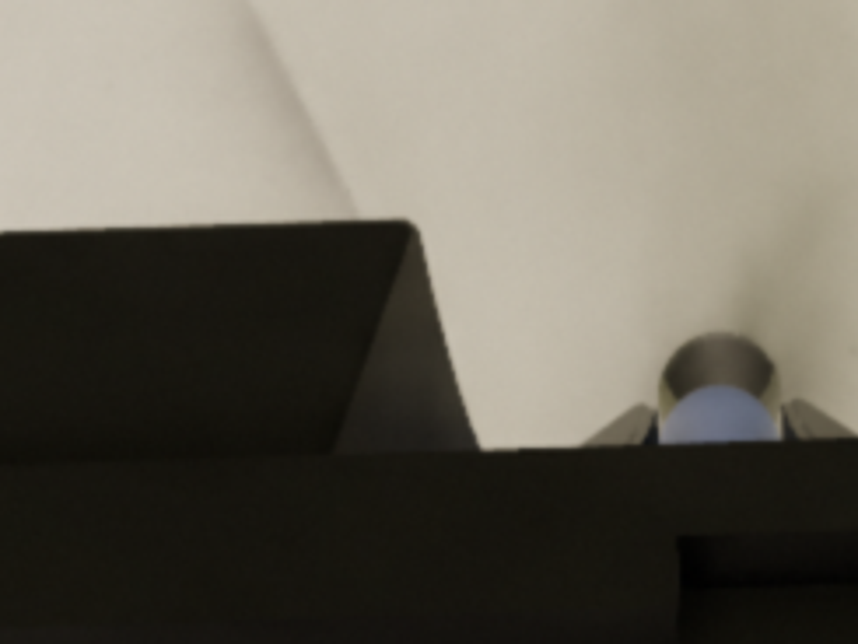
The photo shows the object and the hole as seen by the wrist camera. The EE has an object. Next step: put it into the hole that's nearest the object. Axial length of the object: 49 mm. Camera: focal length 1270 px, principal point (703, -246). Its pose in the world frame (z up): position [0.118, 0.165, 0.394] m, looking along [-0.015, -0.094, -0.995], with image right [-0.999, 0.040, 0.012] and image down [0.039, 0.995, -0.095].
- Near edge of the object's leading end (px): (716, 383)
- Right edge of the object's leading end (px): (781, 448)
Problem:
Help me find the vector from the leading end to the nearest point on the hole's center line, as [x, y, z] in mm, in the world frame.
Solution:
[-0.3, -3.5, 0.0]
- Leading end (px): (719, 452)
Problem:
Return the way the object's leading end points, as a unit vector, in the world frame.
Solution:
[-0.01, 0.25, -0.97]
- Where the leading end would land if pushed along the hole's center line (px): (718, 422)
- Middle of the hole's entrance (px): (719, 395)
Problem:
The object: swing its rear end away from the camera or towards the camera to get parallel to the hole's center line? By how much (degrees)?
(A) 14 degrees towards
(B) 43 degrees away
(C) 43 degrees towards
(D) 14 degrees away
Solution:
D
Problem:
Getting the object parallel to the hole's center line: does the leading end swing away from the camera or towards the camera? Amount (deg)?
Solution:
Towards, 14 degrees
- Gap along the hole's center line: 9 mm
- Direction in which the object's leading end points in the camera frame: [0.01, 0.34, 0.94]
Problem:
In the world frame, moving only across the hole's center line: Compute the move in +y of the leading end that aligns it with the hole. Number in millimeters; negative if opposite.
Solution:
-4
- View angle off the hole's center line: 21 degrees
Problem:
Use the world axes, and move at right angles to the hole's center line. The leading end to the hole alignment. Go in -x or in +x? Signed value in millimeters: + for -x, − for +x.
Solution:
0
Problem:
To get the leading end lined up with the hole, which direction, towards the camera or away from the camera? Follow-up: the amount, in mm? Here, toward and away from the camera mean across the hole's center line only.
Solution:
Towards, 4 mm
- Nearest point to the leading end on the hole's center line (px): (721, 423)
